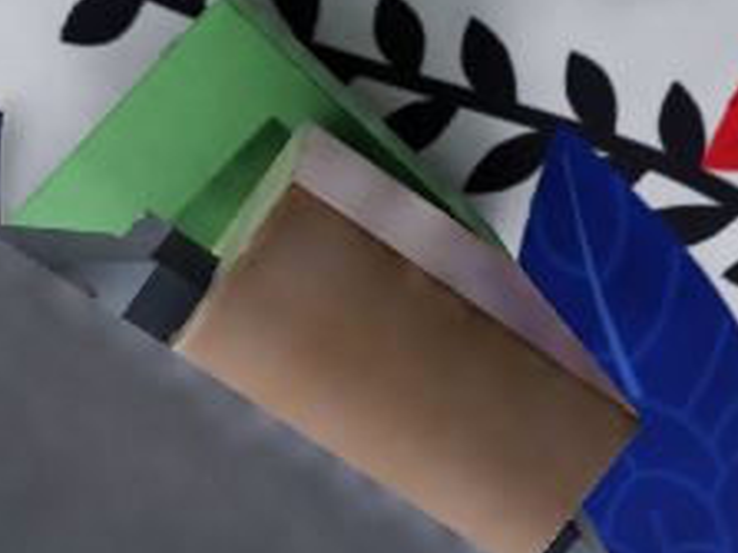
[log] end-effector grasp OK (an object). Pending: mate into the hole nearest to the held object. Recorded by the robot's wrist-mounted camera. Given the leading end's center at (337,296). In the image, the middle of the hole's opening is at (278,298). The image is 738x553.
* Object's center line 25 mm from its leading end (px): (340,353)
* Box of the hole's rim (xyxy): [86, 114, 464, 461]
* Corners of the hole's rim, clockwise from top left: (272,114), (464,290), (283,461), (86,305)
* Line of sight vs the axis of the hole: 29 deg
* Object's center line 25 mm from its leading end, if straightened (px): (343,365)
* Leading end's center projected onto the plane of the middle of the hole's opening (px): (336,281)
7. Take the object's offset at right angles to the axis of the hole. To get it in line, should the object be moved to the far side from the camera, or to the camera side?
To the far side from the camera, 4 mm.
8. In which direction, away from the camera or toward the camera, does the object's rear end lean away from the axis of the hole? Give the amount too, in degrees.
5 deg toward
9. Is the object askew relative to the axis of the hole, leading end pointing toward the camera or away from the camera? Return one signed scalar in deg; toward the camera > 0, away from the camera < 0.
-5
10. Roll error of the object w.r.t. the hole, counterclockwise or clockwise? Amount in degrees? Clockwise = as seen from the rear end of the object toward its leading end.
9 deg counterclockwise
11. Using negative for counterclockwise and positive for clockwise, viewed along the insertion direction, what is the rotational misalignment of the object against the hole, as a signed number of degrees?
-9°
